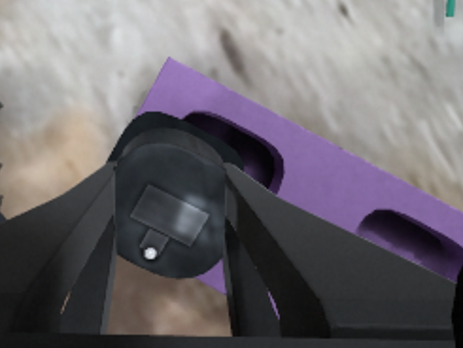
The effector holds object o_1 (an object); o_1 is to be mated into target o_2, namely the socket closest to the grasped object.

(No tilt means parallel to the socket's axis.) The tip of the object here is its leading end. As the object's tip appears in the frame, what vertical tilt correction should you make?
Tip tilted down
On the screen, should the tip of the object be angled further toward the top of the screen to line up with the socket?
No
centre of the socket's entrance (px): [213, 182]
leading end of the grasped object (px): [166, 183]
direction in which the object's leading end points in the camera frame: [0.03, -0.21, 0.98]
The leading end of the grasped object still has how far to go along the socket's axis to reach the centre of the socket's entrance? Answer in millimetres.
Unclear from nearly end-on: roughly 0 to 16 mm. A side view would settle it.
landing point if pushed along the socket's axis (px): [167, 180]
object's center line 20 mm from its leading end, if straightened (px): [166, 190]
